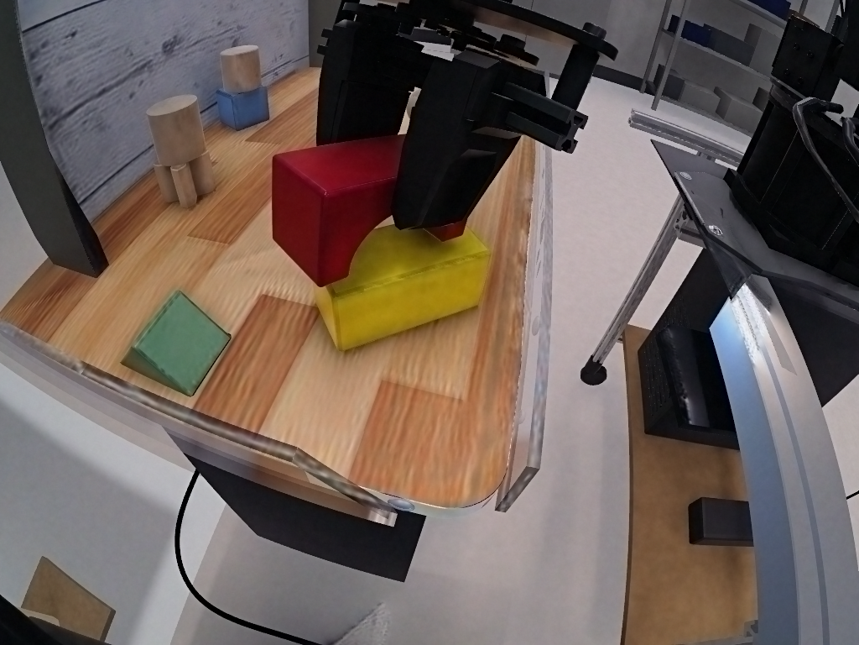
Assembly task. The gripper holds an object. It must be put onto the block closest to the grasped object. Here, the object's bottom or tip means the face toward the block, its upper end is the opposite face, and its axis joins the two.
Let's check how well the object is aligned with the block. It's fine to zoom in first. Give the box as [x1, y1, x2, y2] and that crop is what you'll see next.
[210, 120, 600, 510]
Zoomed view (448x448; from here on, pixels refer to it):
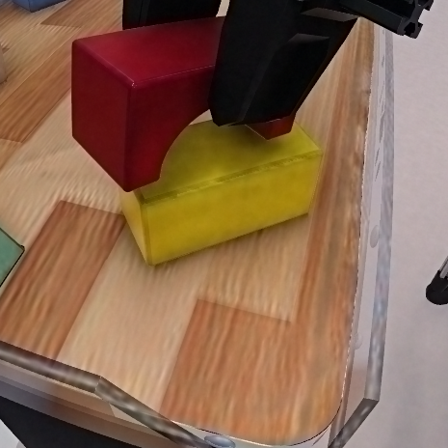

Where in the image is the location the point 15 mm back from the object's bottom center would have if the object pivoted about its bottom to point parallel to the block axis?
(187, 90)

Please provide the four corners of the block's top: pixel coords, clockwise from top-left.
(111, 142), (280, 101), (326, 151), (141, 204)

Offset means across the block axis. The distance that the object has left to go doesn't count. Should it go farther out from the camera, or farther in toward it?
Farther out from the camera, 4.0 mm.

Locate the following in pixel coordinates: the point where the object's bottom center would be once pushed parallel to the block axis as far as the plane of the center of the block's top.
(186, 153)

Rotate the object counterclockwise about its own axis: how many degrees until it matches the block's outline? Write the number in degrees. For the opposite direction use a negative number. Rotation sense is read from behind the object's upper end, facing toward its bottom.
-15

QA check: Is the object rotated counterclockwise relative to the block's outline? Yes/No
Yes

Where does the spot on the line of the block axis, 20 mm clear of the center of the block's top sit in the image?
(223, 90)

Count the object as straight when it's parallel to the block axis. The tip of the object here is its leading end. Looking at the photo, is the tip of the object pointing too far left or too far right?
It's pointing too far left.

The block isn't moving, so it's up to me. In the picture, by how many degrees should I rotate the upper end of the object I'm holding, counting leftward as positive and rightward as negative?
6°

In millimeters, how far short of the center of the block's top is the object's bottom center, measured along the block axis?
7.2 mm

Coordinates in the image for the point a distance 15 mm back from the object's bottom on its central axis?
(193, 88)

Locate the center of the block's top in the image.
(219, 145)

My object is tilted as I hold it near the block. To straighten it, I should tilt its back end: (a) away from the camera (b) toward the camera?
b

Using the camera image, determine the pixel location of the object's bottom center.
(186, 134)

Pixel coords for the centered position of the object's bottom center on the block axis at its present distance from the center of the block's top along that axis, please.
(220, 126)
